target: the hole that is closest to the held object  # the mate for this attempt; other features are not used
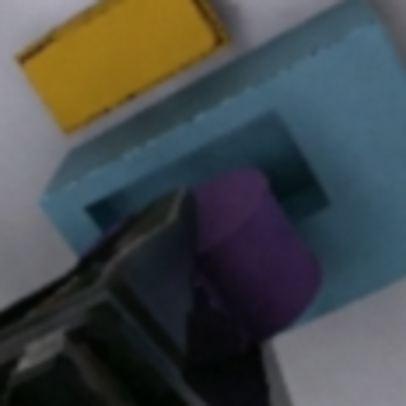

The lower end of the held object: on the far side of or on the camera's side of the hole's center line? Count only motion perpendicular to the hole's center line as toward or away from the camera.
Far side
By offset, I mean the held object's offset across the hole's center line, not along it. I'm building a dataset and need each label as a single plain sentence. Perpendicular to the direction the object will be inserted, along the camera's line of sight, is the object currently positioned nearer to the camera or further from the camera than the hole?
It is positioned further from the camera.
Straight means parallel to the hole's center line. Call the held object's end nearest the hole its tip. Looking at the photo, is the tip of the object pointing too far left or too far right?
It's pointing too far right.
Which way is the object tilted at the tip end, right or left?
Right
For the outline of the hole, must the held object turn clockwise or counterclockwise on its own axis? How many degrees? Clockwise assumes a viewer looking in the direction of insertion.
0 deg
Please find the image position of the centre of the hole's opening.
[206, 207]
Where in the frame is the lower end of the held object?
[204, 233]
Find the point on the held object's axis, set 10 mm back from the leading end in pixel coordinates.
[199, 253]
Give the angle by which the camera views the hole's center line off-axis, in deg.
28
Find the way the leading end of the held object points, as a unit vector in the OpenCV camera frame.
[0.15, -0.40, 0.90]
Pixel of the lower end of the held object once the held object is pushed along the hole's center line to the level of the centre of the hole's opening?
[205, 225]
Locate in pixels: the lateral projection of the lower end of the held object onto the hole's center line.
[204, 215]
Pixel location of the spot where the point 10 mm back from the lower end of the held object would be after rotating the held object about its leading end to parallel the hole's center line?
[202, 250]
